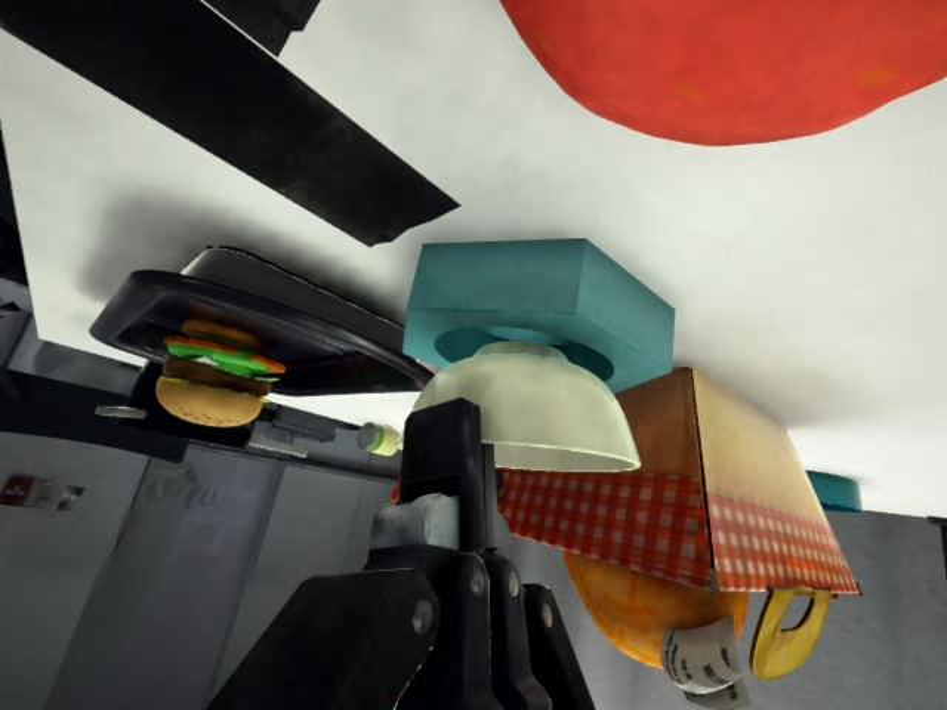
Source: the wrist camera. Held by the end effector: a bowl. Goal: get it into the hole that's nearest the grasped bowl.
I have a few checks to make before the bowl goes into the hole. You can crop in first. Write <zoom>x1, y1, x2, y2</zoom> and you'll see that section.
<zoom>270, 100, 730, 560</zoom>
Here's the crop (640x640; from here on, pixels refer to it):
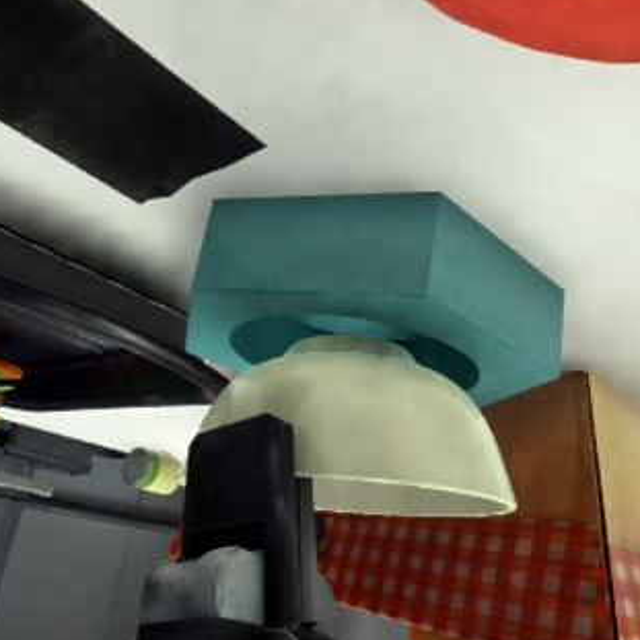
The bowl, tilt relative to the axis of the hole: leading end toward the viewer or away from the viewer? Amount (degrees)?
0°
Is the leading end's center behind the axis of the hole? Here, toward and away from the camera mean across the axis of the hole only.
No
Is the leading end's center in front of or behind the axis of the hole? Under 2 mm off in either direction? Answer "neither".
In front
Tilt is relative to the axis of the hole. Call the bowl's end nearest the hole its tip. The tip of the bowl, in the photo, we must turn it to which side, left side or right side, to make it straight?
right
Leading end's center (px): (349, 355)
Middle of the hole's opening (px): (350, 363)
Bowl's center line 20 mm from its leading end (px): (345, 429)
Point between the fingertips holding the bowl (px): (250, 433)
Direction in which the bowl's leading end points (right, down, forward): [0.09, -0.95, 0.31]
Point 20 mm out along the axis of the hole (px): (340, 428)
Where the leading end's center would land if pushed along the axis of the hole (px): (351, 340)
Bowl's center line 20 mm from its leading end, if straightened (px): (337, 428)
